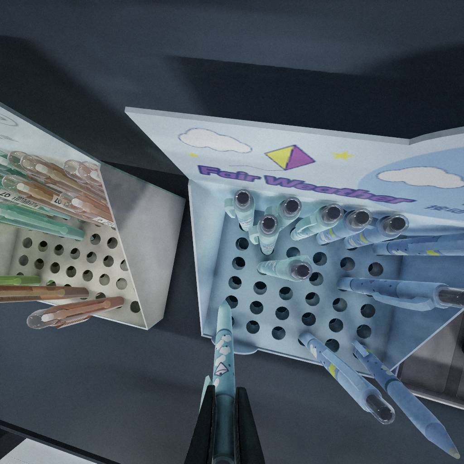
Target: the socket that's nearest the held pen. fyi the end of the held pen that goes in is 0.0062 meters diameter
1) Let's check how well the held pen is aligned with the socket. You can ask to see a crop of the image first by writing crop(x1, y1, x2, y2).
crop(180, 230, 280, 330)
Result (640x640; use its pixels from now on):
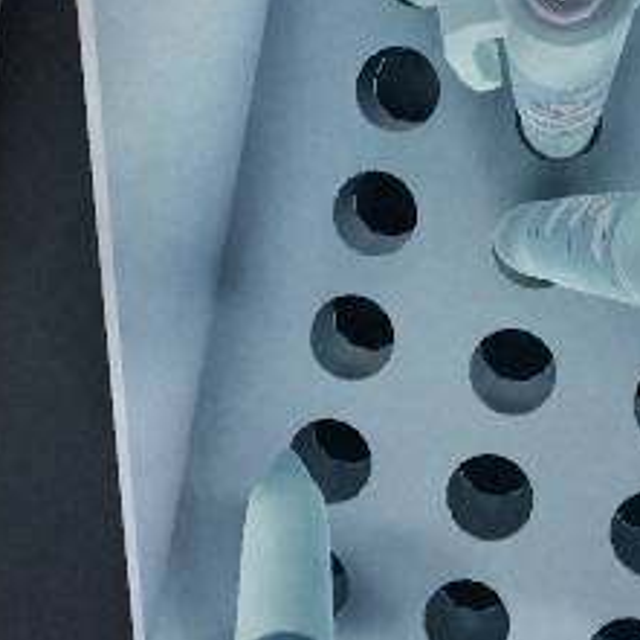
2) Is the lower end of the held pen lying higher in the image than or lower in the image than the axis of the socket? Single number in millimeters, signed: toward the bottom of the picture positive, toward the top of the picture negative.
-3
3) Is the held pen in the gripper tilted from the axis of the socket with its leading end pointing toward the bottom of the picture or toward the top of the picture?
up
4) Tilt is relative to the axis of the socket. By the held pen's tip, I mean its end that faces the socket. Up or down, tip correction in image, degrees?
Down 12°
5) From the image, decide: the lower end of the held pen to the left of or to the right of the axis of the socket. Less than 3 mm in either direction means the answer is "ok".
left
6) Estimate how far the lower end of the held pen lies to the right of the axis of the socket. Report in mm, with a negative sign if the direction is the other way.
-4
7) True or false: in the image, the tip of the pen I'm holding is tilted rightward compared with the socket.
False
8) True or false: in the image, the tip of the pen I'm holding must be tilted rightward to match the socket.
True
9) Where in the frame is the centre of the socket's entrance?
[329, 461]
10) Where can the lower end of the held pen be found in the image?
[287, 456]
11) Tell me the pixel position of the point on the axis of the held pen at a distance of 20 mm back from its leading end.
[286, 531]
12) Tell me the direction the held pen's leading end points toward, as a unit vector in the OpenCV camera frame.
[-0.02, -0.19, 0.98]
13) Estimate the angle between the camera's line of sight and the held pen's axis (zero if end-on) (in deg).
25°
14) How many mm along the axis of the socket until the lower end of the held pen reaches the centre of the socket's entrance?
11 mm
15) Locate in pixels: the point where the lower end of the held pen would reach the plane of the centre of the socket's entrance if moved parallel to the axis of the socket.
[302, 436]
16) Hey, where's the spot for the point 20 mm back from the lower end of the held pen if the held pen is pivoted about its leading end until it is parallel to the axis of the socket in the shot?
[255, 497]
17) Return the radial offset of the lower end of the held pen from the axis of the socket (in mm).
5 mm
